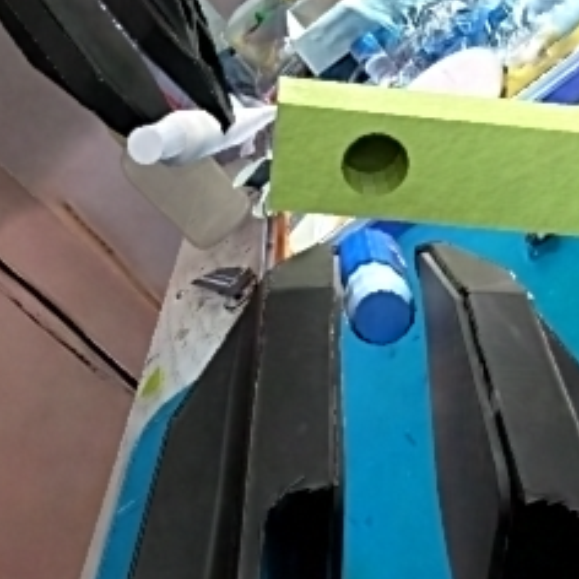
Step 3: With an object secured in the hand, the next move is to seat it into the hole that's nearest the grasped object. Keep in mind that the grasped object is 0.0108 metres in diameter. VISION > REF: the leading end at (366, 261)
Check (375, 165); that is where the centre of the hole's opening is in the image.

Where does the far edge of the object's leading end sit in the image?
(374, 294)
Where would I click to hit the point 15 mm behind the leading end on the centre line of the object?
(378, 302)
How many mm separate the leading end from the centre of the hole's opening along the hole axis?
27.7 mm
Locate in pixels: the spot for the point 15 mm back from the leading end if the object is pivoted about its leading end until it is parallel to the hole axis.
(377, 315)
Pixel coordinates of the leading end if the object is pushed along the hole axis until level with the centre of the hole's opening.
(352, 189)
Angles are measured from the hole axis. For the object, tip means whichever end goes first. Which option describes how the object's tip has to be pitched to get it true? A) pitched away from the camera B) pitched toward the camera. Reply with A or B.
B
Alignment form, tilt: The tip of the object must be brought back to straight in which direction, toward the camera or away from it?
The tip must be brought back 7° toward the camera.
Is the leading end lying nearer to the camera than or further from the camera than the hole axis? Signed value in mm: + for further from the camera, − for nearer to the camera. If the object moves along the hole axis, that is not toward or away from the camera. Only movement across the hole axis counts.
+3.8
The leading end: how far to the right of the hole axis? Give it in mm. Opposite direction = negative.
-5.1
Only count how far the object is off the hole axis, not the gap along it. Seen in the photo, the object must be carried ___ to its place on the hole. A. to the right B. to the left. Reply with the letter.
A
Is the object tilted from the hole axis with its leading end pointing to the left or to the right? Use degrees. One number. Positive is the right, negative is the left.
-2
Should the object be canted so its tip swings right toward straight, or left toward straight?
Right
